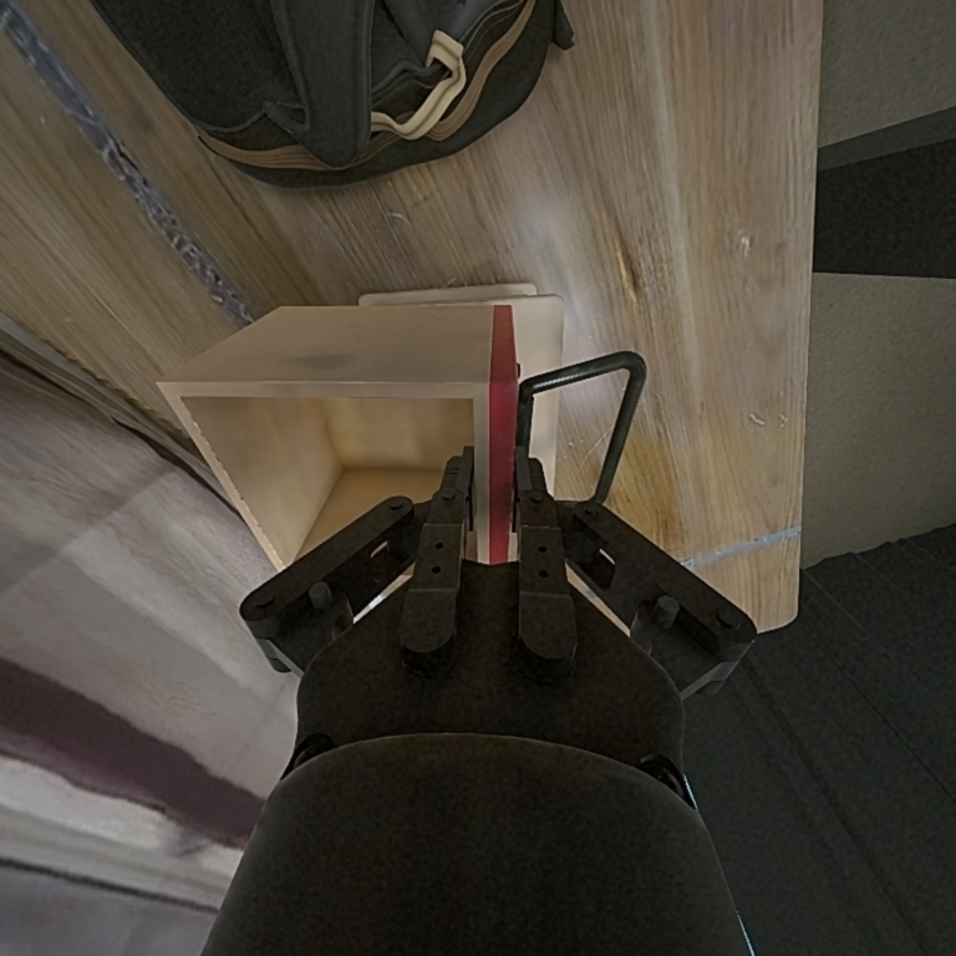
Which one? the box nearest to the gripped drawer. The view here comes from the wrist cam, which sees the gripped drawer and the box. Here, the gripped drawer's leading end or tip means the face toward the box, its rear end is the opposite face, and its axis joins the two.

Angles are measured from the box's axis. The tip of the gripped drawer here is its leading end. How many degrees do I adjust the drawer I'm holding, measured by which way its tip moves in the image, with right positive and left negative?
-2°
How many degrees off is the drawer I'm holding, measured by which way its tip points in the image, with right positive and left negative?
2°
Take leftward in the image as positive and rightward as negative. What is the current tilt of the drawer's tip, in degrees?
-2°
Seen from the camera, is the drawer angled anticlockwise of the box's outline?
No
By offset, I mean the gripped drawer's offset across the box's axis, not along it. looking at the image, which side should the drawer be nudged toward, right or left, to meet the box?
right
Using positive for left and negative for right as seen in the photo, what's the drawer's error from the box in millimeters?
+29 mm
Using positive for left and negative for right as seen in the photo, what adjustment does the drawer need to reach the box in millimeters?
-29 mm
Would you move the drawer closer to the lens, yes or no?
No
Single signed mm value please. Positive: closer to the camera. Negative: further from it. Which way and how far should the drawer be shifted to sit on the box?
-13
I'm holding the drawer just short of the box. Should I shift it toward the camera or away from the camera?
I should shift it away from the camera.
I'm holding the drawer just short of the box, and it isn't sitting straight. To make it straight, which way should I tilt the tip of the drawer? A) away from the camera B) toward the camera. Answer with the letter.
A
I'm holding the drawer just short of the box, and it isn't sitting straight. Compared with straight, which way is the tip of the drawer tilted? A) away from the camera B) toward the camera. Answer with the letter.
B
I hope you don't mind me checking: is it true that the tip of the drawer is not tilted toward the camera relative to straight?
No
